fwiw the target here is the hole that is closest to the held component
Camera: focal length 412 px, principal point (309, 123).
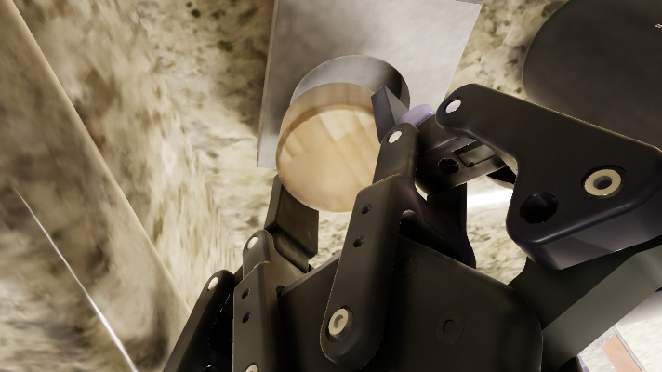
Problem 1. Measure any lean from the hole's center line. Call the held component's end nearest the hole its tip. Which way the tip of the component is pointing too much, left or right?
It points too much to the right.

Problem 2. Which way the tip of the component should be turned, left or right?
It should be turned to the left.

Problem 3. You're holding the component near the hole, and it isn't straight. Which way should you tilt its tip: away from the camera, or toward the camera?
toward

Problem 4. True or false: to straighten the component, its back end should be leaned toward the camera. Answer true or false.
false

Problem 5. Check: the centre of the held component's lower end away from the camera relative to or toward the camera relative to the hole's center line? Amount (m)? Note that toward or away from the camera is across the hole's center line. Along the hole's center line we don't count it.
Away, 0.004 m

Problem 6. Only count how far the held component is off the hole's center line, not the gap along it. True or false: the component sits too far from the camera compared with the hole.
True

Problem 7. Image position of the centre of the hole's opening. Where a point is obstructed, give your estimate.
(350, 110)

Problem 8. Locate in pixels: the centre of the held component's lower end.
(338, 135)

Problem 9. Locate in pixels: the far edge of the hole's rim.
(361, 155)

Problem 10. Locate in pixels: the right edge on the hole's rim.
(409, 94)

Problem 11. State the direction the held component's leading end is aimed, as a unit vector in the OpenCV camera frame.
[0.04, -0.47, 0.88]

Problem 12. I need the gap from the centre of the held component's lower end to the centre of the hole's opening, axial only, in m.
0.010 m

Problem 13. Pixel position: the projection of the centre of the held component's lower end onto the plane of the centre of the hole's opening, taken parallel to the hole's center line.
(335, 122)
